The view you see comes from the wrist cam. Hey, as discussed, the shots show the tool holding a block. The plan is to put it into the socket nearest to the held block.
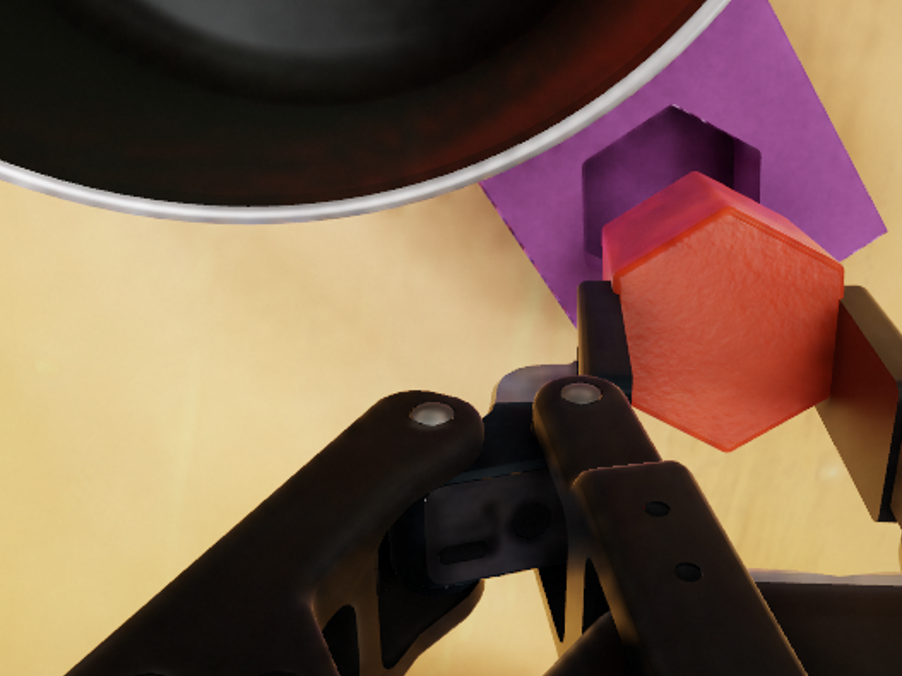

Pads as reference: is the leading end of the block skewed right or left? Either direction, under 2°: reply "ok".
ok
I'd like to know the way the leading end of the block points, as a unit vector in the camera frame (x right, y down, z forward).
[0.03, -0.25, 0.97]
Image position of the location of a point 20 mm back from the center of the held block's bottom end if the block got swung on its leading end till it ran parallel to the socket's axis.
(726, 305)
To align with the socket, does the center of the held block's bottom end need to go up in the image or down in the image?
Up
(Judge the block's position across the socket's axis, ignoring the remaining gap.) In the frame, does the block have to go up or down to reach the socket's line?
It has to go up in the frame.
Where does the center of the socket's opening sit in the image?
(672, 208)
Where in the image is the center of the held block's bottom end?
(694, 273)
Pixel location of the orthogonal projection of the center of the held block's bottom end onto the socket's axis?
(686, 220)
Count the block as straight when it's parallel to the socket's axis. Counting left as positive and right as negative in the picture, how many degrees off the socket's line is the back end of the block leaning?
9°
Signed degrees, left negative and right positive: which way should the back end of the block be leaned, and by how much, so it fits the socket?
+9°
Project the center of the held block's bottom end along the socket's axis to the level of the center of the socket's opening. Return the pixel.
(680, 259)
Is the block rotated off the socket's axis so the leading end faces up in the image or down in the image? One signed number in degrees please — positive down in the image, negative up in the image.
3
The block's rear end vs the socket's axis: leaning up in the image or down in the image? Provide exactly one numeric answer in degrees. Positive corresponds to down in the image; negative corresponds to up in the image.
-3
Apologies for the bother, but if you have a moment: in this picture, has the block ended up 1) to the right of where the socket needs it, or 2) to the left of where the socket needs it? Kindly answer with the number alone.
1
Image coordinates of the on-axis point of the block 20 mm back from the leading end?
(709, 301)
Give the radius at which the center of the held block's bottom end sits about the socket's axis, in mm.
11
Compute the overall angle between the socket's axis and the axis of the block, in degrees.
9
